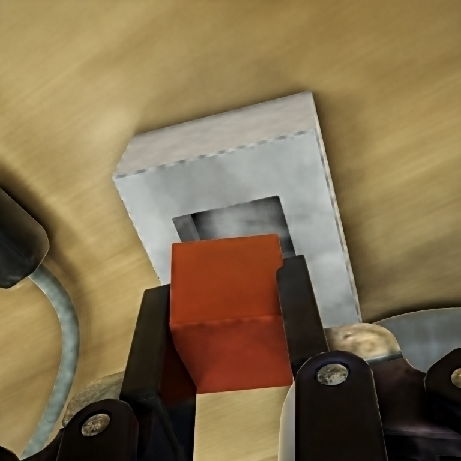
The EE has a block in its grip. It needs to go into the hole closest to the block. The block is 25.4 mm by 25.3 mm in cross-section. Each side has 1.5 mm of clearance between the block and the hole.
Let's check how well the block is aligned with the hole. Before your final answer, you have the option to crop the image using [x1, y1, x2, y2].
[70, 110, 340, 380]
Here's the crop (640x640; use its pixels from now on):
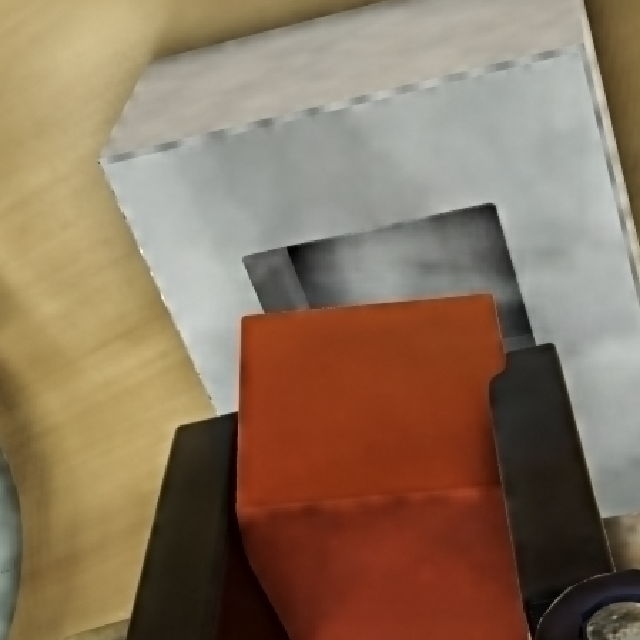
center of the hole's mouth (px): [401, 334]
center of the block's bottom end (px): [375, 391]
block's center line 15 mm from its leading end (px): [384, 500]
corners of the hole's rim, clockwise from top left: [240, 256], [494, 201], [554, 407], [321, 449]
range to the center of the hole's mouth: 14.7 cm
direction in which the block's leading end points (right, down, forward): [-0.06, -0.65, 0.76]
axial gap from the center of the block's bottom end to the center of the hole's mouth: 10.1 mm
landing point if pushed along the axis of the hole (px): [382, 334]
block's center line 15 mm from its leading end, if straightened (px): [363, 489]
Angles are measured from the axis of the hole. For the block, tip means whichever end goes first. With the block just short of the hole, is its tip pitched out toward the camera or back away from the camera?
Out toward the camera
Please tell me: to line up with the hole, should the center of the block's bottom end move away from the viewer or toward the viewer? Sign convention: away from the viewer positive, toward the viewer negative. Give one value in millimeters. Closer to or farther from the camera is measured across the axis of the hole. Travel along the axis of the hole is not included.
-0.4
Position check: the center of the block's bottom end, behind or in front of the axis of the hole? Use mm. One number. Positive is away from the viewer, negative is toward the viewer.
0.4
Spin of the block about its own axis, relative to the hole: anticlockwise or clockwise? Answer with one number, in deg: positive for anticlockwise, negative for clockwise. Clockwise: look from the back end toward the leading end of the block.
-13
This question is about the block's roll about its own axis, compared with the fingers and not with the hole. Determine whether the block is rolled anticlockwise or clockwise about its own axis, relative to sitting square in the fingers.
clockwise
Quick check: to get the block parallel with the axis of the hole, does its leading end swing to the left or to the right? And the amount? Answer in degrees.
right, 9°
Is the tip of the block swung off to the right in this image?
No.
